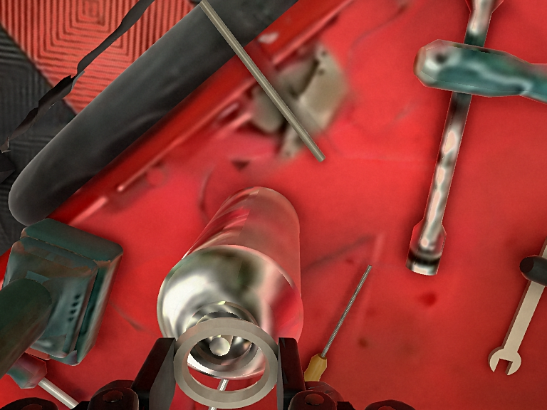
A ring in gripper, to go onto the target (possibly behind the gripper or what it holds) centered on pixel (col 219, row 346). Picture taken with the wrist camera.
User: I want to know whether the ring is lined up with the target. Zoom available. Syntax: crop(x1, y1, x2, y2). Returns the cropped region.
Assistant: crop(140, 230, 320, 410)
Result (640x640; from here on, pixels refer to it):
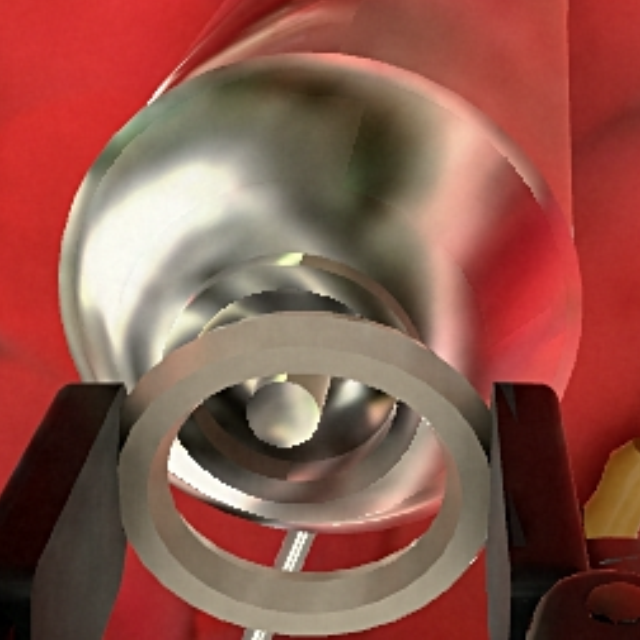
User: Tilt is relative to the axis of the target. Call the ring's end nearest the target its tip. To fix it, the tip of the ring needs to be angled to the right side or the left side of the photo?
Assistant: It needs to be angled to the right side.
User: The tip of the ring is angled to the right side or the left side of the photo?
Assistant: It is angled to the left side.
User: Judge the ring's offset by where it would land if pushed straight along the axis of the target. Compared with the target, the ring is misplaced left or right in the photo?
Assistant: Right
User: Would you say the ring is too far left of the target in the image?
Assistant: No
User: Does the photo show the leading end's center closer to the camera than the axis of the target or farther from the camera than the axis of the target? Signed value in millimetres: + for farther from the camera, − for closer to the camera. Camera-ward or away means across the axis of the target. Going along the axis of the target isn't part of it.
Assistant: 0.1
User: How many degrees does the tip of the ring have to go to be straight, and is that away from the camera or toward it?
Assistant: 8.5°, away from the camera
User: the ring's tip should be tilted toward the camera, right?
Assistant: no
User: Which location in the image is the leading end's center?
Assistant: (309,459)
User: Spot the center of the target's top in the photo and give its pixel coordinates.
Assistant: (282,414)
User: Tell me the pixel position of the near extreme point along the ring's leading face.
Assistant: (358,309)
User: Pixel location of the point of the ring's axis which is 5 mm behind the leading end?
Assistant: (305,494)
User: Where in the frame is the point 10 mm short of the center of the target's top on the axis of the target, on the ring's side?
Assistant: (265,468)
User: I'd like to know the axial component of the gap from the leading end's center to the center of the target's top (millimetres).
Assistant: 6.4 mm
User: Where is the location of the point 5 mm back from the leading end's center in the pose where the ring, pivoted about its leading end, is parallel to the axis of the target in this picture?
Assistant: (301,487)
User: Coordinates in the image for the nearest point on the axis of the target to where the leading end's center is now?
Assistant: (272,447)
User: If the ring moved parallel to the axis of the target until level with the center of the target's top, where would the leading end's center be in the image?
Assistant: (318,425)
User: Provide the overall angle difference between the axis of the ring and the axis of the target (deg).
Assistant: 10.7°
